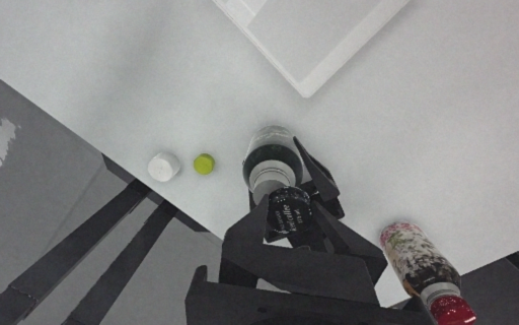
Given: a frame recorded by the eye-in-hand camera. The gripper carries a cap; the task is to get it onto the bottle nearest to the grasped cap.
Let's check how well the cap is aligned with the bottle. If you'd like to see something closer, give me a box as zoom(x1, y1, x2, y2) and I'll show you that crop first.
zoom(220, 160, 340, 280)
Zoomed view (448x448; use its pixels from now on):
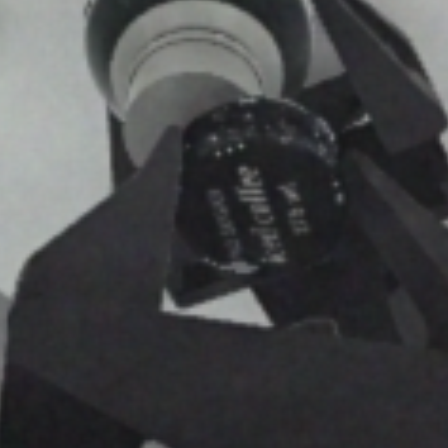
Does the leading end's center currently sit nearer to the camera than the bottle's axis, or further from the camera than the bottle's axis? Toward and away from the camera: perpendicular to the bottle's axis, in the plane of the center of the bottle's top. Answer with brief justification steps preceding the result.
Leading end at (254, 162), bottle at (193, 134)
Gap along the axis ≈ 4.3 mm
Pushed straight on, it lands at (254, 151)
Its miss has a component of 16.6 px further from the camera
Scale that way ≈ 3.57 px/mm
Offset = 16.6 / 3.57 = 4.6 mm
Final answer: Further
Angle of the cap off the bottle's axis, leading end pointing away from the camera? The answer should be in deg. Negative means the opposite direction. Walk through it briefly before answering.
If it were straight, the cap would be seen about 35° from end-on
It's seen about 37° from end-on
Its back end leans 37 - 35 = 2° further from the camera, so its leading end points nearer to the camera
Final answer: -2
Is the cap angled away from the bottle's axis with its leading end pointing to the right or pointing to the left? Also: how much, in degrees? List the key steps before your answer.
Leading end at (254, 162)
10 mm back along its center line: (257, 189)
If it were straight, that would be at (256, 188)
The difference has a component of 0.9 px to the right
At about 4.54 px/mm, that's 0.9 / 4.54 = 0.2 mm
Its back end leans asin(0.2 / 10) = 1° that way, so its leading end points to the left
Final answer: Left, 1°
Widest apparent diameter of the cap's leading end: 164 px
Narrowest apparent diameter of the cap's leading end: 132 px
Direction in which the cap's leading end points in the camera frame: [0.06, -0.45, 0.89]
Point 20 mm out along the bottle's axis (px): (191, 185)
